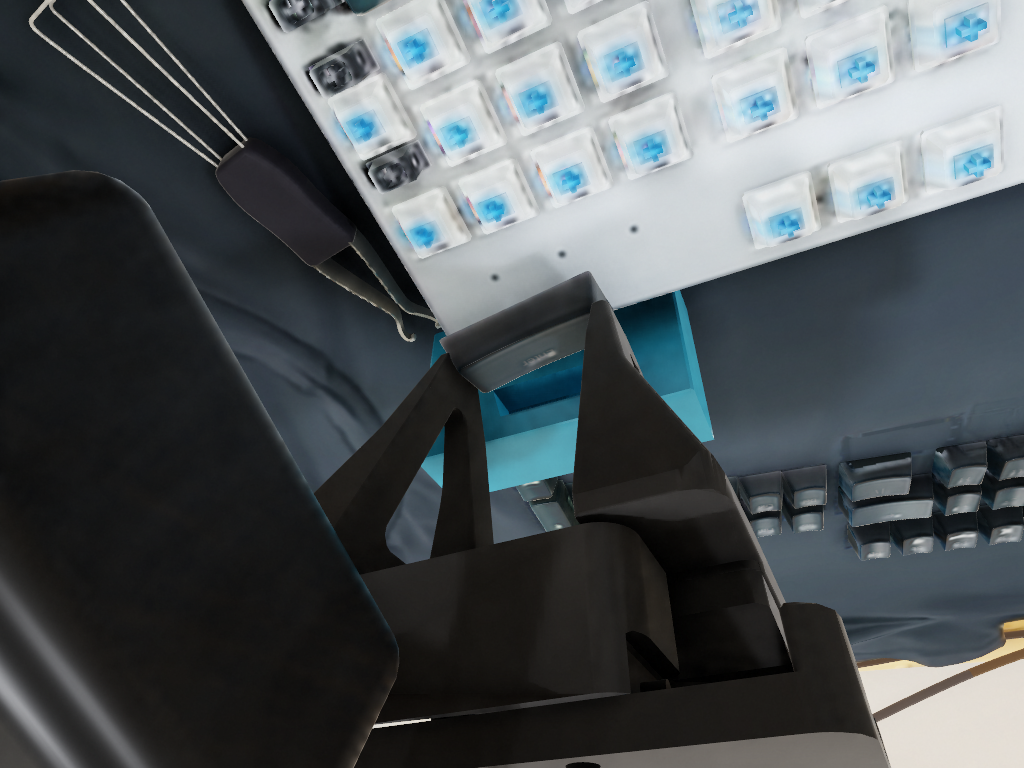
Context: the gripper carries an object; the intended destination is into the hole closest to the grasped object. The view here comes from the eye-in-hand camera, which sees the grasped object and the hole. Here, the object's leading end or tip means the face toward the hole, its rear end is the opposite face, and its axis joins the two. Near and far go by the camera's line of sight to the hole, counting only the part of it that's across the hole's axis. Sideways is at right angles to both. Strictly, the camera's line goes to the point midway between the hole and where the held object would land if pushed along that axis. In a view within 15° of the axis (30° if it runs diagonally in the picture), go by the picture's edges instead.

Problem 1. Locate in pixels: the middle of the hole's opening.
[561, 385]
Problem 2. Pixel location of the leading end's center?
[544, 356]
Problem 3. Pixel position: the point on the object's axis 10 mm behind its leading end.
[528, 337]
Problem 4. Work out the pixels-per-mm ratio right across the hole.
3.5
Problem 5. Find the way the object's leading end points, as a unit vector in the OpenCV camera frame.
[0.44, 0.45, 0.78]
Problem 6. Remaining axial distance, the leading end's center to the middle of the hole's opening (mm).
18.0 mm
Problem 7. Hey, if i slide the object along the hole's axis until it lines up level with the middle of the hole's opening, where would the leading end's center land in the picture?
[569, 397]
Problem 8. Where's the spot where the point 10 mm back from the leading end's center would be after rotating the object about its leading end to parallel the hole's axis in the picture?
[528, 331]
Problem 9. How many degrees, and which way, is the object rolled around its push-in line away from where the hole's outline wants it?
7° counterclockwise.
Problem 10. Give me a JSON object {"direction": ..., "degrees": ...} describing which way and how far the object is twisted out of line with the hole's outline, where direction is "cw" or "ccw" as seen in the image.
{"direction": "ccw", "degrees": 7}
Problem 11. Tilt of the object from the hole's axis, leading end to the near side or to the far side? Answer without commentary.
Far side
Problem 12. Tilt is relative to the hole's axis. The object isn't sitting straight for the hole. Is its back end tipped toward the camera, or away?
Toward
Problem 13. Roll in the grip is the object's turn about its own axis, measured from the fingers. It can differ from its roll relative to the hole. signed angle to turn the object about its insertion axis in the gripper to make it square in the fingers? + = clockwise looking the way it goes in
+7°
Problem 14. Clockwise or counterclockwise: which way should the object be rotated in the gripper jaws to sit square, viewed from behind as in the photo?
Clockwise
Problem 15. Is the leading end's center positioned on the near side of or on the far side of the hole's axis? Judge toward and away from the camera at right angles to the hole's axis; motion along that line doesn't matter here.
Near side
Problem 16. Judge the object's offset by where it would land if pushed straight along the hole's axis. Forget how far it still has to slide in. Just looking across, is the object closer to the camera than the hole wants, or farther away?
closer
